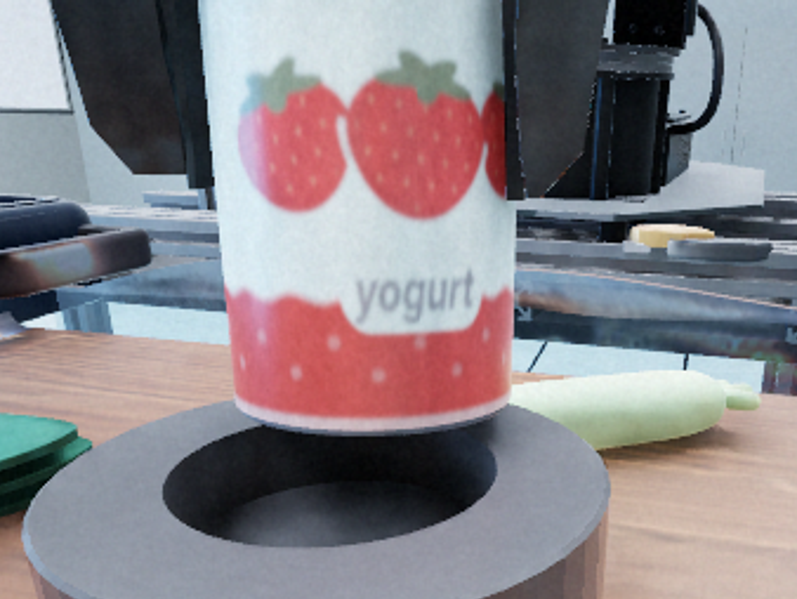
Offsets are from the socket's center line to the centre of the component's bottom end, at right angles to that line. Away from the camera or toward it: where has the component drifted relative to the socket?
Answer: Away from it
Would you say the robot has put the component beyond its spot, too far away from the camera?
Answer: Yes
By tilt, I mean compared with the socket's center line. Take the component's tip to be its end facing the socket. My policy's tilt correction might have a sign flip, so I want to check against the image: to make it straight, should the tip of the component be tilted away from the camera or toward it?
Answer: The tip should be tilted away from the camera.
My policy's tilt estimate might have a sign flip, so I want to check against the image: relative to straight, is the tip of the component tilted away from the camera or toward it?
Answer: The tip is tilted toward the camera.
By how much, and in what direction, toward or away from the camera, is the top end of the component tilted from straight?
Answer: 5° away from the camera
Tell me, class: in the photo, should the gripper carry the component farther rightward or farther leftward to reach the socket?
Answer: It should carry it farther leftward.
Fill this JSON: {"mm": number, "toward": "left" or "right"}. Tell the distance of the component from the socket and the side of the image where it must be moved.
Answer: {"mm": 7, "toward": "left"}
